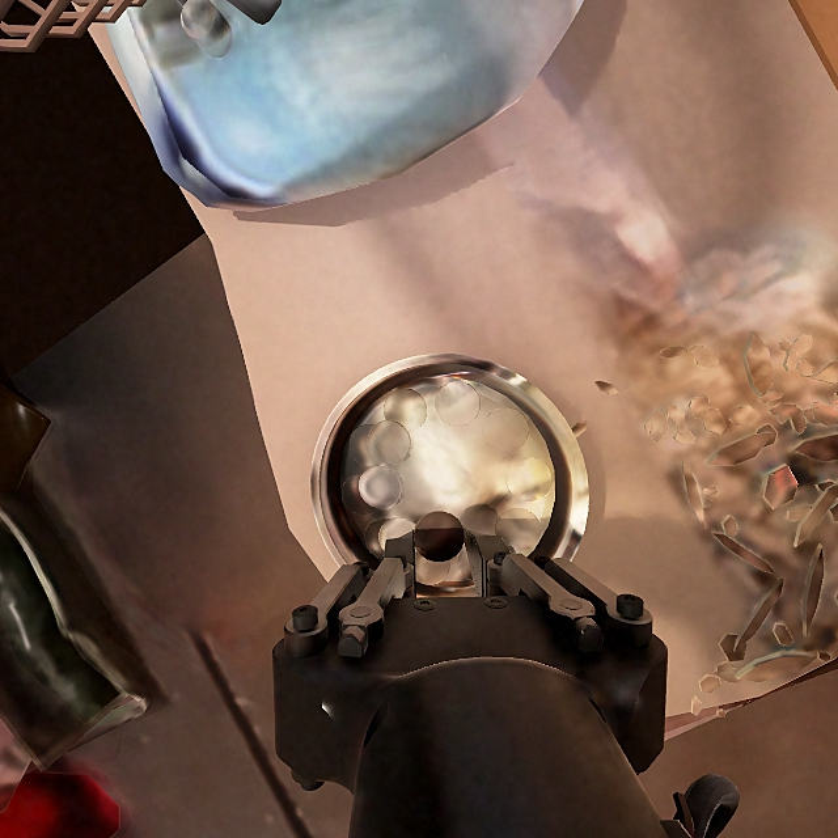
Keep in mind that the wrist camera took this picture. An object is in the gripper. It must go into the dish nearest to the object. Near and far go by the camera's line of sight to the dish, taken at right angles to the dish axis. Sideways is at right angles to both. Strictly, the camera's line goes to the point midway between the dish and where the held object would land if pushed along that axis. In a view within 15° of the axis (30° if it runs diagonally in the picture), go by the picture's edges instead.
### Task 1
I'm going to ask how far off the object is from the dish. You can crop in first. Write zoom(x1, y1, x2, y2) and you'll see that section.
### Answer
zoom(210, 230, 730, 750)
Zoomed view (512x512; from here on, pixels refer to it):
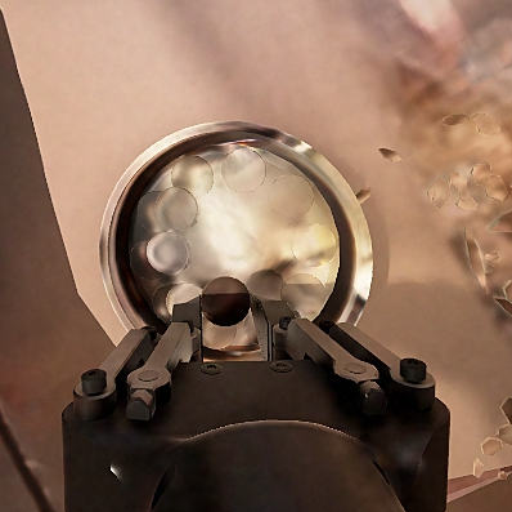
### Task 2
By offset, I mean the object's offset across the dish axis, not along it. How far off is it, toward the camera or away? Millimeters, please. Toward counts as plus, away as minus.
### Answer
-10.7 mm
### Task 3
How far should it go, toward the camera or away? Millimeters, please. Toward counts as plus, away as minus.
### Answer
+10.7 mm
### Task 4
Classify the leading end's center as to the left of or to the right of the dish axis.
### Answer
right
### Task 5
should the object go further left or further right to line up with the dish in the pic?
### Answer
further left
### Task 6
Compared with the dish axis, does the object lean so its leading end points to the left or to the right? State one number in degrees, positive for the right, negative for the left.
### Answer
-10
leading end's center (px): x=225, y=300
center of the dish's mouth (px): x=228, y=260
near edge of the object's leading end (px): x=234, y=277
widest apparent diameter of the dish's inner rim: 258 px
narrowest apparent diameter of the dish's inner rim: 244 px
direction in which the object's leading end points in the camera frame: [-0.02, -0.10, 0.99]
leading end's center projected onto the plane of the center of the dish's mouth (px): x=232, y=282
